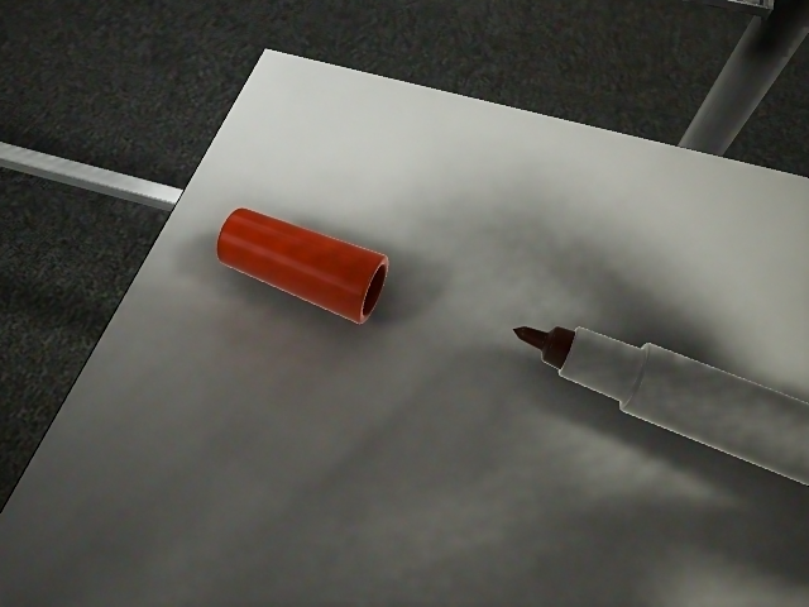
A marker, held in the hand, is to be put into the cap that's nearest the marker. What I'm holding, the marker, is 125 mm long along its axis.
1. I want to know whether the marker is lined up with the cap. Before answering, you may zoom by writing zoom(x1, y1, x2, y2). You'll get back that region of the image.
zoom(290, 160, 690, 560)
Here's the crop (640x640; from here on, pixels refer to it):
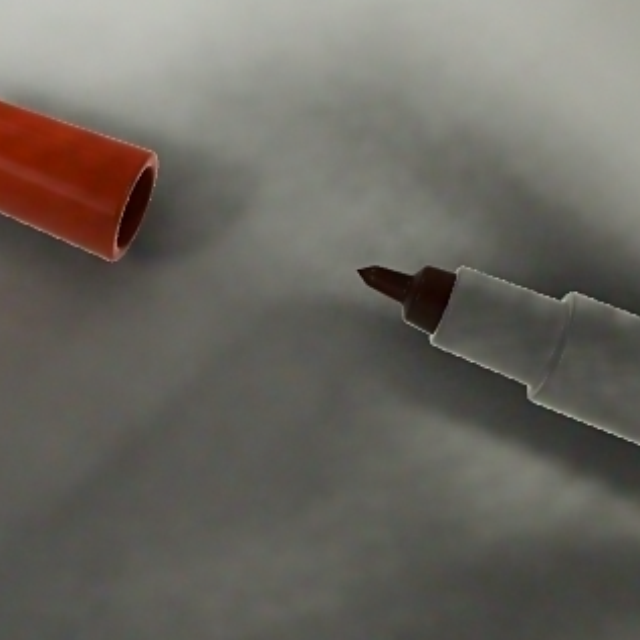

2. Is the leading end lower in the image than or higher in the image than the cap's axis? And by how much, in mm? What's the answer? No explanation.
higher, 2.9 mm

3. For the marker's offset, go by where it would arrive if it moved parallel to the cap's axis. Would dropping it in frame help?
Yes
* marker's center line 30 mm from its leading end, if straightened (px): [580, 355]
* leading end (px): [356, 269]
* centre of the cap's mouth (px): [136, 208]
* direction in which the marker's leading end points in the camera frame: [-0.92, -0.36, 0.16]

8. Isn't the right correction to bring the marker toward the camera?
No

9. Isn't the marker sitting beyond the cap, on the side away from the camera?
No
